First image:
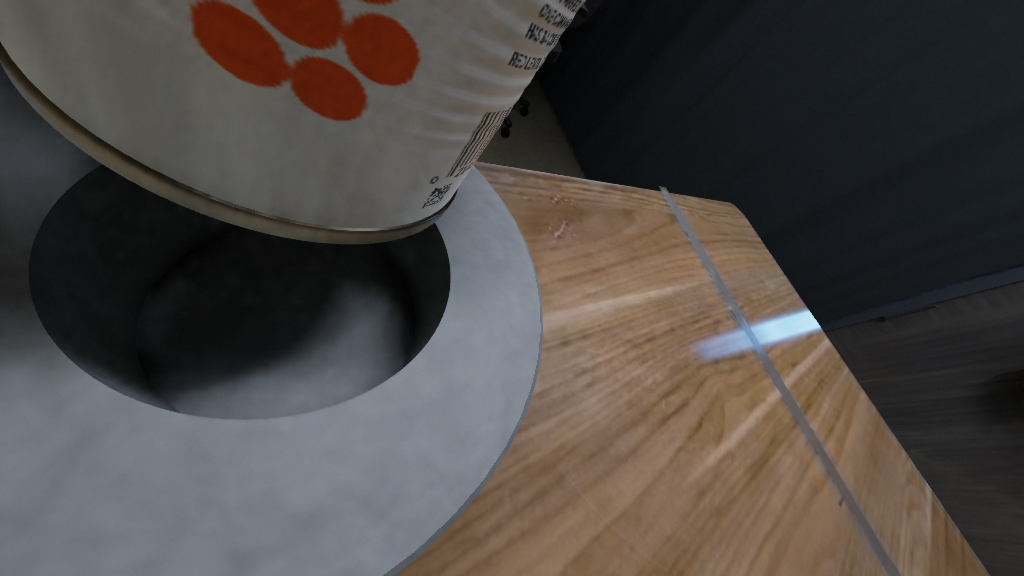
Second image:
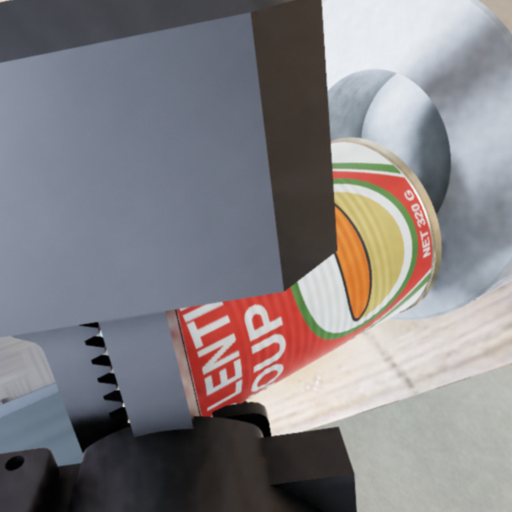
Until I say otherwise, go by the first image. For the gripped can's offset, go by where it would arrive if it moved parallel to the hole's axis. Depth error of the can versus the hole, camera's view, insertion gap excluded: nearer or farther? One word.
farther
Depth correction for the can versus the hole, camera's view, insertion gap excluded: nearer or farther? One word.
nearer
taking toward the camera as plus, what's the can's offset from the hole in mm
-23.0 mm
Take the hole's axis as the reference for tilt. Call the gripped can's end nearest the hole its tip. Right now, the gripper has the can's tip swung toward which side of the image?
Left
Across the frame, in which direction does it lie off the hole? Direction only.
right
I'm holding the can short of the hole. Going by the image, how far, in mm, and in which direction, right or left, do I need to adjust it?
1.7 mm, left
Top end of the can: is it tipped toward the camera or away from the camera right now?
away
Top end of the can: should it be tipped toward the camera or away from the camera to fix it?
toward
